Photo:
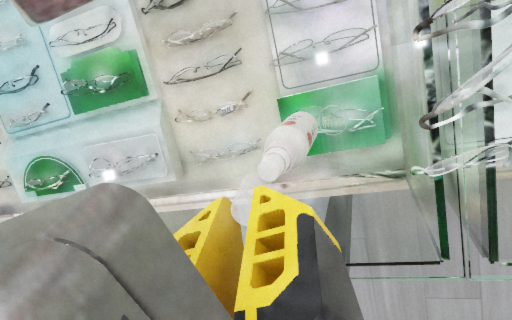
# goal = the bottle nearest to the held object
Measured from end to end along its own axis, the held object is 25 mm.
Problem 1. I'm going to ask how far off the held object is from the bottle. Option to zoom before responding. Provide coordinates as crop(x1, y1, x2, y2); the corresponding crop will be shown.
crop(210, 140, 310, 240)
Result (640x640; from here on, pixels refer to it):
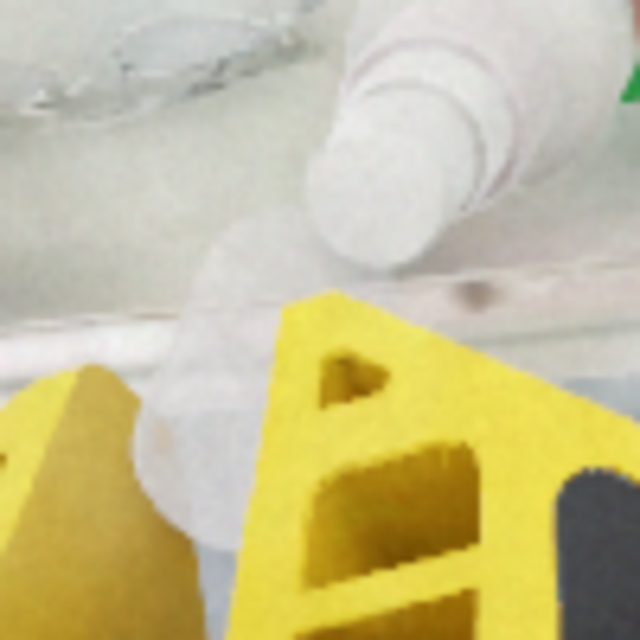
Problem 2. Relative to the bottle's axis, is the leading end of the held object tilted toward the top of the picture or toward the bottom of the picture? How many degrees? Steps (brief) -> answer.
Leading end at (298, 296)
20 mm back along its center line: (250, 432)
If it were straight, that would be at (220, 398)
The difference has a component of 31.6 px toward the bottom of the picture
At about 12.46 px/mm, that's 31.6 / 12.46 = 2.5 mm
Its rear end leans asin(2.5 / 20) = 7° that way, so its leading end points toward the top of the picture
Final answer: 7 deg up
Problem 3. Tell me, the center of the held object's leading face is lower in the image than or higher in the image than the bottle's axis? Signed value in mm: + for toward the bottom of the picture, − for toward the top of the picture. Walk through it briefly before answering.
Leading end at (298, 296), bottle at (373, 201)
Gap along the axis ≈ 8.0 mm
Pushed straight on, it lands at (325, 261)
Its miss has a component of 65.1 px toward the bottom of the picture
Scale that way ≈ 11.09 px/mm
Offset = 65.1 / 11.09 = 5.9 mm
Final answer: 5.9
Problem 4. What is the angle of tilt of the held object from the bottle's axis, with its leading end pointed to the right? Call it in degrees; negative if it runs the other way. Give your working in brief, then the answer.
Leading end at (298, 296)
20 mm back along its center line: (250, 432)
If it were straight, that would be at (220, 398)
The difference has a component of 28.8 px to the right
At about 13.17 px/mm, that's 28.8 / 13.17 = 2.2 mm
Its rear end leans asin(2.2 / 20) = 6° that way, so its leading end points to the left
Final answer: -6
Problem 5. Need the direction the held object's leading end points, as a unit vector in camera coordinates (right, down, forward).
[0.18, -0.42, 0.89]
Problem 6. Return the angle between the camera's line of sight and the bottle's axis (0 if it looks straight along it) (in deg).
25
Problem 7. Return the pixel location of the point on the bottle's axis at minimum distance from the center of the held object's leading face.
(348, 234)
